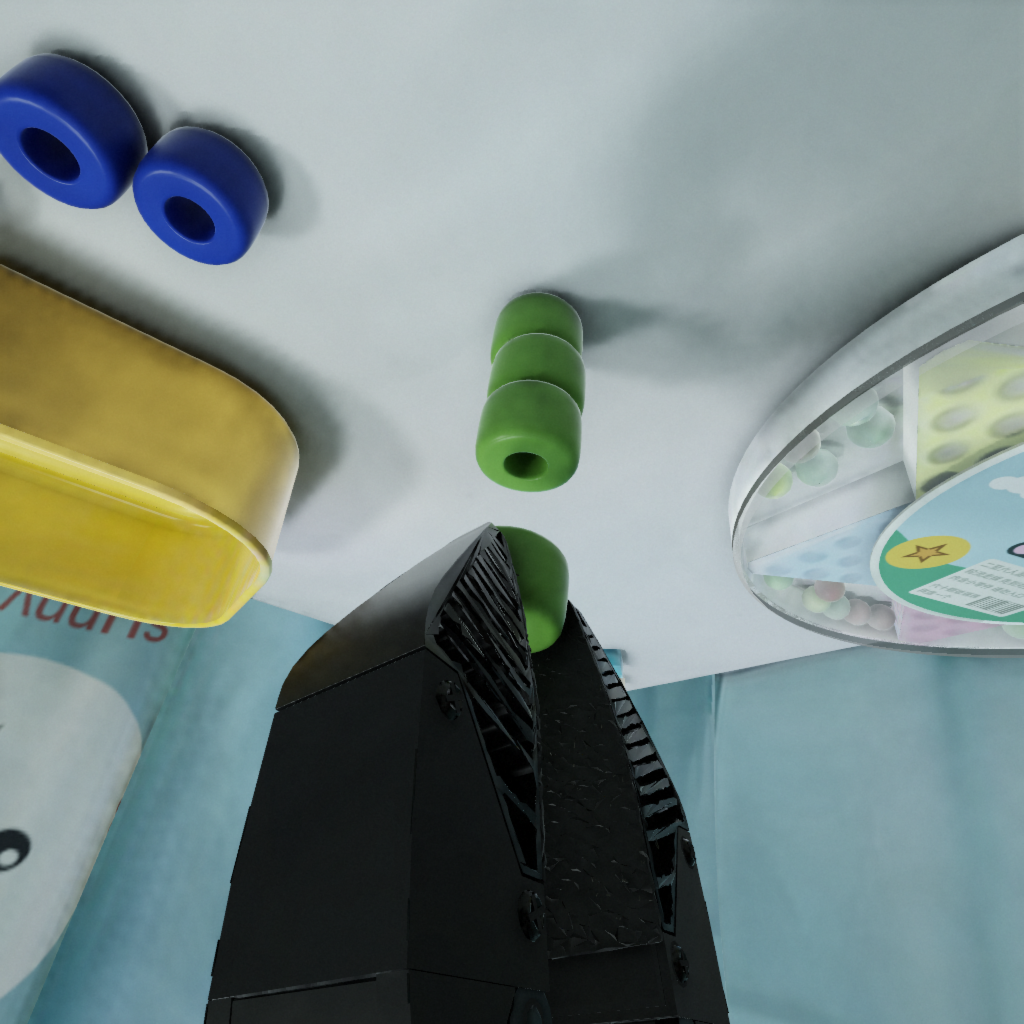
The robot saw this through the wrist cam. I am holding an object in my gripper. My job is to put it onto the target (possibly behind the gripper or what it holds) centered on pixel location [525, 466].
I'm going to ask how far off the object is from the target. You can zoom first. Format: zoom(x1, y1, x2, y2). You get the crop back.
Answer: zoom(420, 420, 660, 660)
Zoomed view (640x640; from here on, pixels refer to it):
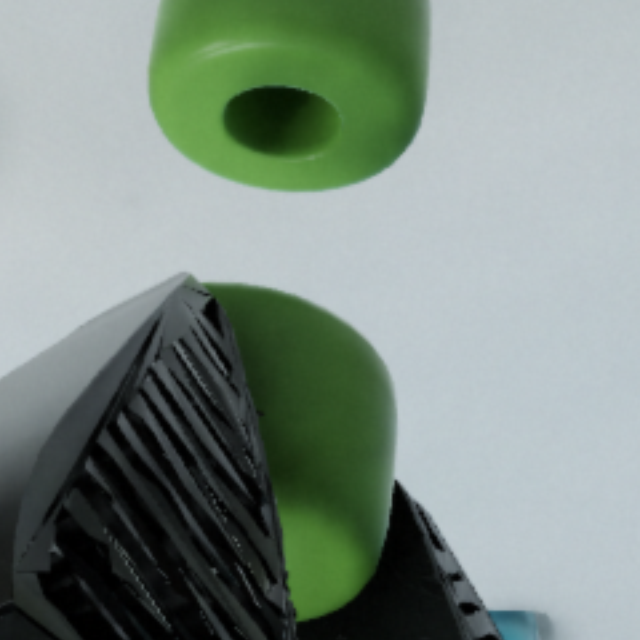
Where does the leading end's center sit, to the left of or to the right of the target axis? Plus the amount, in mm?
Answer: left, 1 mm
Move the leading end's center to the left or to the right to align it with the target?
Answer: right
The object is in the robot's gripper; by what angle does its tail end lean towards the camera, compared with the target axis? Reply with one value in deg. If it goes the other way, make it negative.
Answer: 8
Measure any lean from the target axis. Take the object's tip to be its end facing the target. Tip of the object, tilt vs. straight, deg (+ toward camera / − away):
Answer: -8°
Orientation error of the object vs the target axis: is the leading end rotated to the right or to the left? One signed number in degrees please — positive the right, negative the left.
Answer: 3
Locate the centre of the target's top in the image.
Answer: [282, 124]
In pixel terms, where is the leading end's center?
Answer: [245, 366]
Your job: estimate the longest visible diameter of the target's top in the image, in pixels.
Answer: 263 px
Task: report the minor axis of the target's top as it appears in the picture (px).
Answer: 156 px
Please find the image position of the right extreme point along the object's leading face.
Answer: [393, 390]
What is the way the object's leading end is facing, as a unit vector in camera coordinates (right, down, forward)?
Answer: [0.15, -0.76, 0.63]
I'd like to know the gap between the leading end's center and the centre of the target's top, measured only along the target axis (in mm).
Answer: 27 mm
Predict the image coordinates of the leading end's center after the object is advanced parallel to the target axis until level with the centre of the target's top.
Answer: [274, 126]
